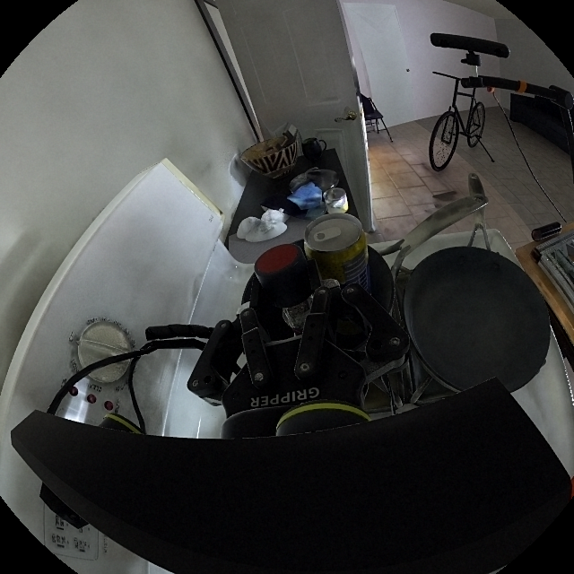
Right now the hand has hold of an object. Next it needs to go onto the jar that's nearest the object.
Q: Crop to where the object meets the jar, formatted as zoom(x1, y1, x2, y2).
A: zoom(250, 240, 350, 340)
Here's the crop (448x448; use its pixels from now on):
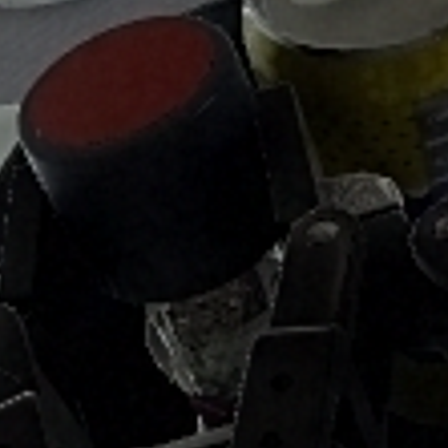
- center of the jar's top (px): [218, 276]
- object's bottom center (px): [185, 218]
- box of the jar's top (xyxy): [142, 213, 295, 344]
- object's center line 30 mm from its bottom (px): [127, 96]
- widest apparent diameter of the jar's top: 160 px
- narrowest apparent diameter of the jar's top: 124 px
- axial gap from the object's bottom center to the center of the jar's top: 24.1 mm
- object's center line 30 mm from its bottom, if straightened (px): [135, 112]
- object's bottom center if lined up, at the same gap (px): [184, 206]
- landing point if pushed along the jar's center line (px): [219, 288]
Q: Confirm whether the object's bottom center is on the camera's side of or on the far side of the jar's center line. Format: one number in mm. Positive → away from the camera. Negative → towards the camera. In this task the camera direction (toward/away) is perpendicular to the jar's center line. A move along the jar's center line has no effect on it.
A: -2.8
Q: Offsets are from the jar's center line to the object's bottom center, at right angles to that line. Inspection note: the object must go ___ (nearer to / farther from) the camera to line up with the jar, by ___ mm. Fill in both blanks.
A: Farther from, 2.8 mm
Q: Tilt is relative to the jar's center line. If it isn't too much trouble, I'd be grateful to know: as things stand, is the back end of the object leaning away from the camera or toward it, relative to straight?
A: Away
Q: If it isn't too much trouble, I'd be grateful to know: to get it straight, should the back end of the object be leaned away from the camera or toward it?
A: Toward
